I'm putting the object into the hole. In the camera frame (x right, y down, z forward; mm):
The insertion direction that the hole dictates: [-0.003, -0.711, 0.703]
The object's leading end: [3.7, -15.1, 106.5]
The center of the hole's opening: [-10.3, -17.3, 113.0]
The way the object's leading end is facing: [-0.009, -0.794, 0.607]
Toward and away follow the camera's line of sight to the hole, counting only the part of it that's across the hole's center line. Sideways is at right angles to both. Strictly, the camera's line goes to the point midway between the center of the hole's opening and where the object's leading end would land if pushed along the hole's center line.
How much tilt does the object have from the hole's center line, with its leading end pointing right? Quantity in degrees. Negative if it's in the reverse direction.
-0.7
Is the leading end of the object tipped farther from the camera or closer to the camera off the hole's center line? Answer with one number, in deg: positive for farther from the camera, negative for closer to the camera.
-7.3
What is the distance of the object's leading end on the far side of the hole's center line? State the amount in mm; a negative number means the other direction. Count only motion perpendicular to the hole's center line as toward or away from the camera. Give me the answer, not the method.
-4
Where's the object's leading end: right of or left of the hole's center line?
Right
